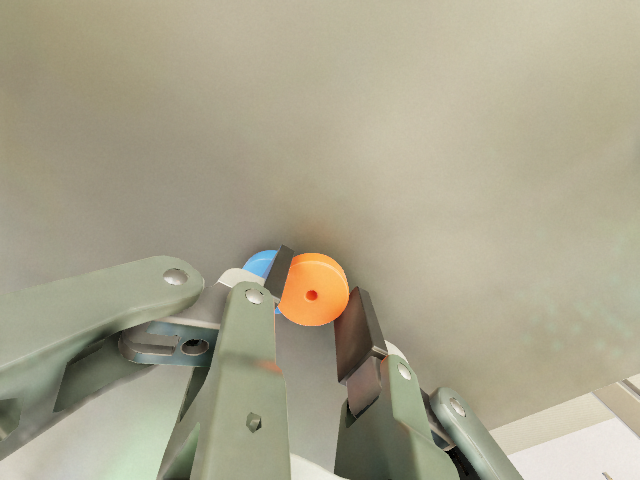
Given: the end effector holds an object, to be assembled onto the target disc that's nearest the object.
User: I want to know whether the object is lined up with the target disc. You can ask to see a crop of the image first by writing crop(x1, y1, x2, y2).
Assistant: crop(160, 160, 430, 430)
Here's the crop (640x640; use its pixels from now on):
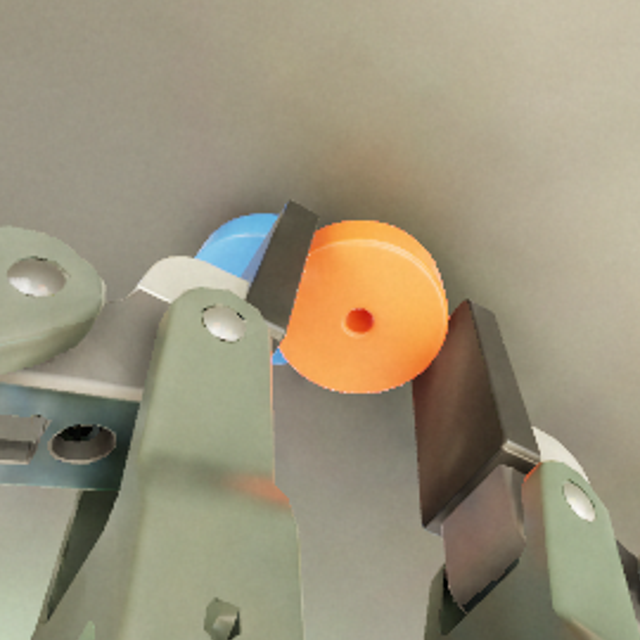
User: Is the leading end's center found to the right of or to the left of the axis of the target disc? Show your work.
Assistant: Leading end at [360, 295], target disc at [264, 304]
Gap along the axis ≈ 2.0 mm
Pushed straight on, it lands at [360, 289]
Its miss has a component of 90.8 px to the right
Scale that way ≈ 4.66 px/mm
Offset = 90.8 / 4.66 = 19.5 mm
Answer: Right
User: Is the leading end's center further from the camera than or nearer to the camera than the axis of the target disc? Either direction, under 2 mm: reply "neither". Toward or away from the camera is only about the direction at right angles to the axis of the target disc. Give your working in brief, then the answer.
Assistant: Leading end at [360, 295], target disc at [264, 304]
Gap along the axis ≈ 2.0 mm
Pushed straight on, it lands at [360, 289]
Its miss has a component of 34.8 px nearer to the camera
Scale that way ≈ 3.86 px/mm
Offset = 34.8 / 3.86 = 9.0 mm
Answer: Nearer
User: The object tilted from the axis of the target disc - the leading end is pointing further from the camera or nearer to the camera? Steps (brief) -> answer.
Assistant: Leading end at [360, 295]
10 mm back along its center line: [359, 323]
If it were straight, that would be at [357, 325]
The difference has a component of 2.4 px nearer to the camera
At about 4.25 px/mm, that's 2.4 / 4.25 = 0.6 mm
Its tail end leans asin(0.6 / 10) = 3° that way, so its leading end points further from the camera
Answer: Further
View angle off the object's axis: 32°
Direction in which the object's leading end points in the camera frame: [-0.01, -0.36, 0.93]
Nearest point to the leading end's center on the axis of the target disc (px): [262, 309]
